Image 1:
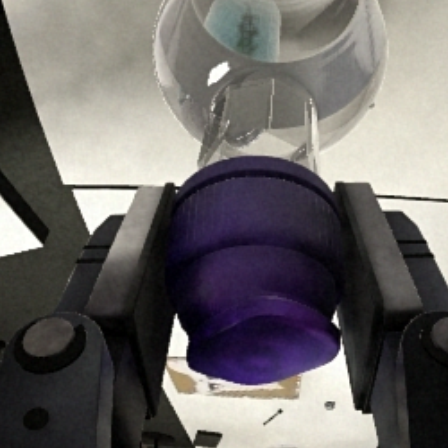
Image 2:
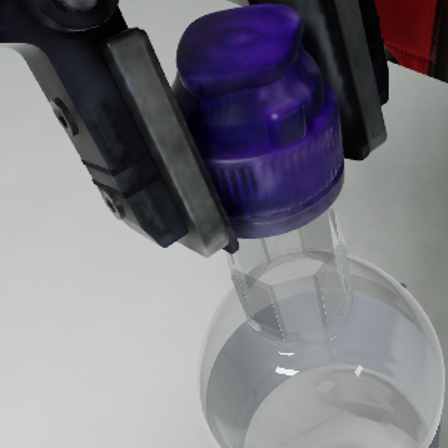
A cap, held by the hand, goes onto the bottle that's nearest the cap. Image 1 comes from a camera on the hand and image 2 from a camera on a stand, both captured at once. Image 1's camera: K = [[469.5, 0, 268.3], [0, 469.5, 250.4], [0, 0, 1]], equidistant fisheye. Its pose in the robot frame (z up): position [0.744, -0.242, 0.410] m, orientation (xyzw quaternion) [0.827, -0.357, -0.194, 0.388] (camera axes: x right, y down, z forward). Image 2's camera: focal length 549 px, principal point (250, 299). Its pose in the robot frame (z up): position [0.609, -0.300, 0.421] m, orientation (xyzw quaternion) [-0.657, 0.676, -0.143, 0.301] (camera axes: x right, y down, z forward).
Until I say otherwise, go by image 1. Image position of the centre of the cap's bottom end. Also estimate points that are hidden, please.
(255, 220)

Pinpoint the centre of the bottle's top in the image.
(259, 177)

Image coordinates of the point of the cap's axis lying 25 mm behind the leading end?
(256, 338)

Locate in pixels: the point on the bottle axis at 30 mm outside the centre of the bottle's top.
(249, 295)

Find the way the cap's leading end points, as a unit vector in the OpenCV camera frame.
[-0.03, -0.78, 0.63]

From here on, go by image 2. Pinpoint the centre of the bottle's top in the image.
(283, 240)

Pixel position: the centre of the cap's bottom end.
(261, 182)

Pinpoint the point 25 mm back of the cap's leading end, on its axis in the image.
(237, 59)

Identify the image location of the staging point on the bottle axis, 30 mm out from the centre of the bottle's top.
(252, 122)

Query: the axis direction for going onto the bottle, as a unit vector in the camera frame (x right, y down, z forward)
[0.22, 0.59, 0.78]

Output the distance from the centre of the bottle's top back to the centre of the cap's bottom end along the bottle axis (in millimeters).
14.9 mm

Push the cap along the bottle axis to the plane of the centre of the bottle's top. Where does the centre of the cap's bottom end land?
(275, 234)

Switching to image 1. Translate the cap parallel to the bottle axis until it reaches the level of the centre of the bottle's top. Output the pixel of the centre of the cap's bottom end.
(259, 168)

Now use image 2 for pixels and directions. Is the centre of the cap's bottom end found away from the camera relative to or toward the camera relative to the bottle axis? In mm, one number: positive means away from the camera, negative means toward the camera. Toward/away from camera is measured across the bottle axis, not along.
2.3

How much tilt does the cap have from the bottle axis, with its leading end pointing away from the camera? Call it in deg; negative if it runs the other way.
-2.5

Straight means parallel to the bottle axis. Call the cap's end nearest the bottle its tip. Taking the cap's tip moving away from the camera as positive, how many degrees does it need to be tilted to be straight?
2.5°

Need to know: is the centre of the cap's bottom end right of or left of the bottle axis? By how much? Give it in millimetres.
left, 1.3 mm

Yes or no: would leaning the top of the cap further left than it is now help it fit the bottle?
yes

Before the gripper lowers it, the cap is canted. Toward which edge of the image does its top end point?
Right
